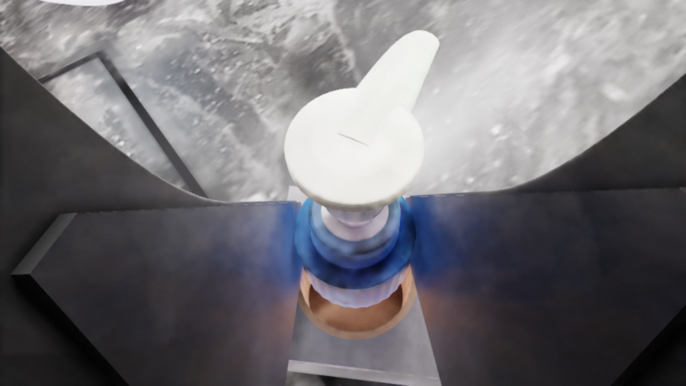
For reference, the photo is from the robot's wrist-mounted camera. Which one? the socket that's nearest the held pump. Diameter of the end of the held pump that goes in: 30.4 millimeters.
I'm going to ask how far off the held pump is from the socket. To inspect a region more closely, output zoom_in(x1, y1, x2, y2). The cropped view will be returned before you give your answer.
zoom_in(220, 36, 570, 386)
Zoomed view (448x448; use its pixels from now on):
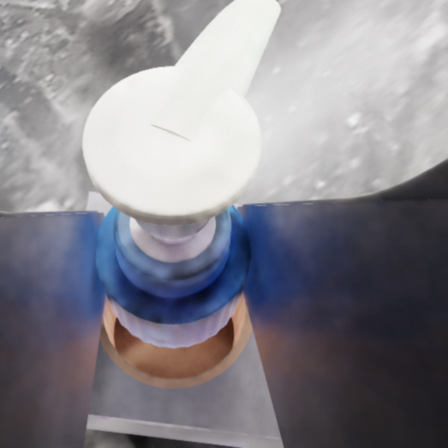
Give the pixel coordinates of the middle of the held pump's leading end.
[174, 281]
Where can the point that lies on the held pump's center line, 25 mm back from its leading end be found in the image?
[173, 236]
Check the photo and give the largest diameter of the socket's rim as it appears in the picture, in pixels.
143
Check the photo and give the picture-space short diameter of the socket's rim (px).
139
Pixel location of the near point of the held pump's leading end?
[173, 350]
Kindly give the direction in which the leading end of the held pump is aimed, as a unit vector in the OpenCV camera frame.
[0.03, 0.47, 0.88]
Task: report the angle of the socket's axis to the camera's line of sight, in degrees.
17
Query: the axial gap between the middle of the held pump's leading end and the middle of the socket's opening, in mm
8
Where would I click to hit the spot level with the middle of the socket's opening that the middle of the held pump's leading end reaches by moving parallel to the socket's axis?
[174, 292]
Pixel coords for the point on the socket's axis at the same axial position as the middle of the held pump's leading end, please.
[173, 293]
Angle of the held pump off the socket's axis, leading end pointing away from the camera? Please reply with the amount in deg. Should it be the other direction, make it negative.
0
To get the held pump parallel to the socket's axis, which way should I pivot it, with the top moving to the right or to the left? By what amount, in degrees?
0°
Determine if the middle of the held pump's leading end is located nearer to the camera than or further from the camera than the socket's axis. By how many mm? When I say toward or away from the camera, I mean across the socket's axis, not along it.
3 mm further
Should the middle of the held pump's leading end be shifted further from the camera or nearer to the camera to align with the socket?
Nearer
